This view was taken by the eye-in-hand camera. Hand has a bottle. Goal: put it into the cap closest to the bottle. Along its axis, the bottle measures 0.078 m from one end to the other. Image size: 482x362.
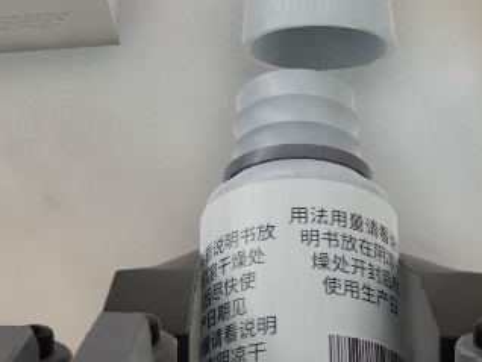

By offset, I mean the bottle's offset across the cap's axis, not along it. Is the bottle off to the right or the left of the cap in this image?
The left

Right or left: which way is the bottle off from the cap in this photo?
It's off to the left.

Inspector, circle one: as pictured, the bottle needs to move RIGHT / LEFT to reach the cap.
Right

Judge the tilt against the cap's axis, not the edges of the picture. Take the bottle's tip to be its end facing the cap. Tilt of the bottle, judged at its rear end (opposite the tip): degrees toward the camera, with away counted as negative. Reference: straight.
14°
